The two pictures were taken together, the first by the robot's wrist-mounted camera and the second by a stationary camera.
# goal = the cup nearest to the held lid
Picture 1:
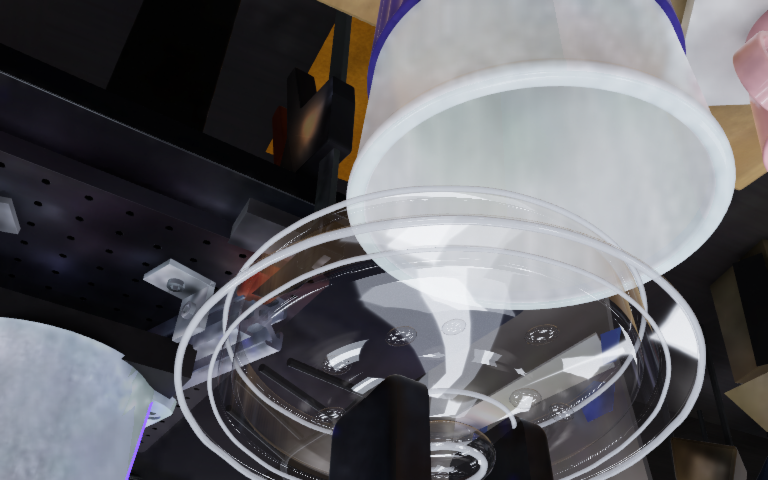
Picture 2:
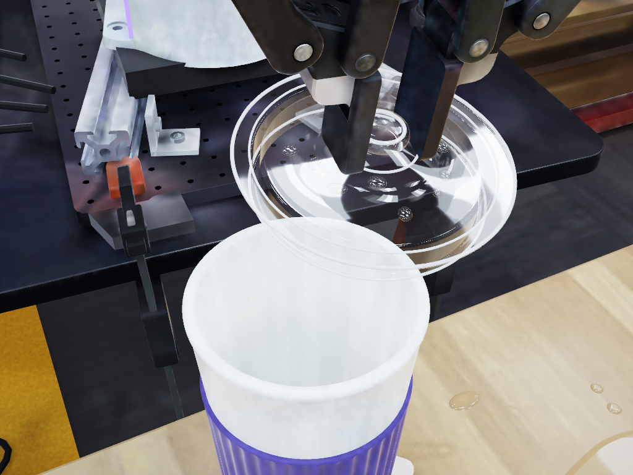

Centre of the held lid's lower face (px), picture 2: [367, 186]

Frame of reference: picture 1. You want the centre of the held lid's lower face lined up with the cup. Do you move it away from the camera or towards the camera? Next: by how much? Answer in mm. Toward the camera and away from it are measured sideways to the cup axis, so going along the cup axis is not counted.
Away, 11.5 mm
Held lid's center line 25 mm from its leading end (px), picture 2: [380, 131]
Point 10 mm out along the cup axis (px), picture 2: [306, 275]

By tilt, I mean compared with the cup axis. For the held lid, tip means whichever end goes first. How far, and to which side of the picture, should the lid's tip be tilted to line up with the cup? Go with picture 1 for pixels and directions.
4° to the right
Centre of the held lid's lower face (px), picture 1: [432, 340]
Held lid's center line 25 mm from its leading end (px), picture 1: [439, 457]
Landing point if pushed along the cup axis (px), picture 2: [362, 267]
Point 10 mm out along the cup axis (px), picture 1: [535, 251]
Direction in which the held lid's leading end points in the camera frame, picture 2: [-0.10, 0.65, 0.76]

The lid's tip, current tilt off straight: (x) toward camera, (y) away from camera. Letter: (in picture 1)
y

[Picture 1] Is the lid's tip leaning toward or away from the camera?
It's leaning away from the camera.
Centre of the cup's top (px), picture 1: [532, 217]
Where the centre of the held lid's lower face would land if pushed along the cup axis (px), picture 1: [434, 190]
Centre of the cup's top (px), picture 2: [306, 294]

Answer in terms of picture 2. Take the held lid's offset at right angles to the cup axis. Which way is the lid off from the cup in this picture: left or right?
right

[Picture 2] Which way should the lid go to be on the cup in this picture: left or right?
left

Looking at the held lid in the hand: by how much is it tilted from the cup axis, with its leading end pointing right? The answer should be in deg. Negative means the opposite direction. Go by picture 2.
-6
